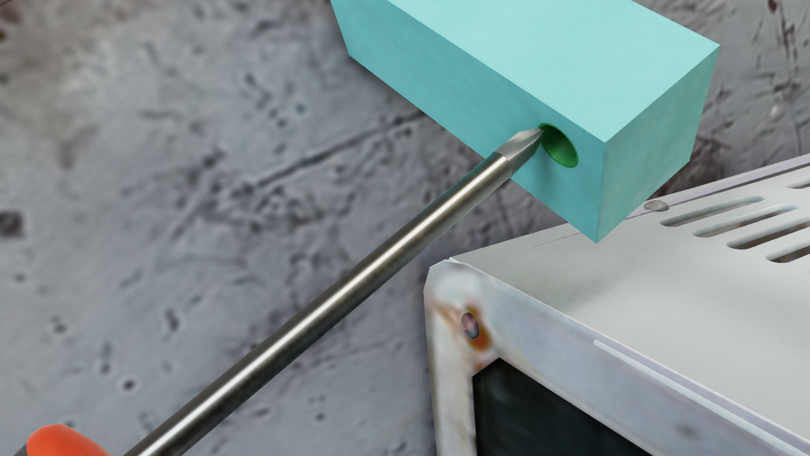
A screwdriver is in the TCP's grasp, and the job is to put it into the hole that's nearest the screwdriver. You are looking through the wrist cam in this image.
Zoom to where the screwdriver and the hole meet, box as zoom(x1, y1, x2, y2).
zoom(450, 50, 610, 210)
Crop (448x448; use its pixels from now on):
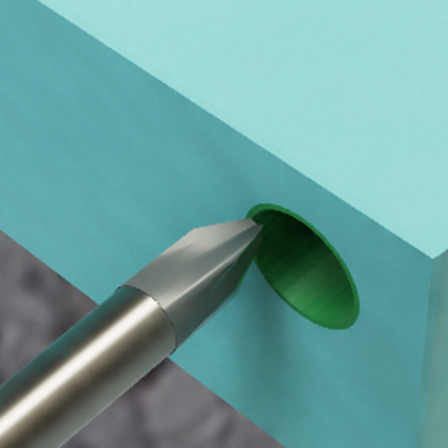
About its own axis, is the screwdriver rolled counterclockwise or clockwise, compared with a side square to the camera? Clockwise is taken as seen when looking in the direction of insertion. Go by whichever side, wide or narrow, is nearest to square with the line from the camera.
Counterclockwise
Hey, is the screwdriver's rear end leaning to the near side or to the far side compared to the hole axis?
Near side
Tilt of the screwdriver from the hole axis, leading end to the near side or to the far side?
Far side
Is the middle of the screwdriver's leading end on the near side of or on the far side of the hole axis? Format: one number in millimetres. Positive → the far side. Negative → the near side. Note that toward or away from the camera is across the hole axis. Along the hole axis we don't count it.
0.1
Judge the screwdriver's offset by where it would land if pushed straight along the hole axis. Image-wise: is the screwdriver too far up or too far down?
Too far up
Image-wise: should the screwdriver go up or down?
Down
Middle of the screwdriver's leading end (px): [256, 228]
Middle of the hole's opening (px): [300, 267]
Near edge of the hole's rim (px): [328, 246]
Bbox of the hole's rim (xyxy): [249, 209, 354, 324]
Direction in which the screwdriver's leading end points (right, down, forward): [0.73, -0.59, 0.35]
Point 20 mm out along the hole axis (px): [99, 435]
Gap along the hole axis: 0.6 mm
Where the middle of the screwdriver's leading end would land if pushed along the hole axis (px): [262, 223]
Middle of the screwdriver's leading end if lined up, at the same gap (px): [294, 272]
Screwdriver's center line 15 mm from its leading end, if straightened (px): [105, 351]
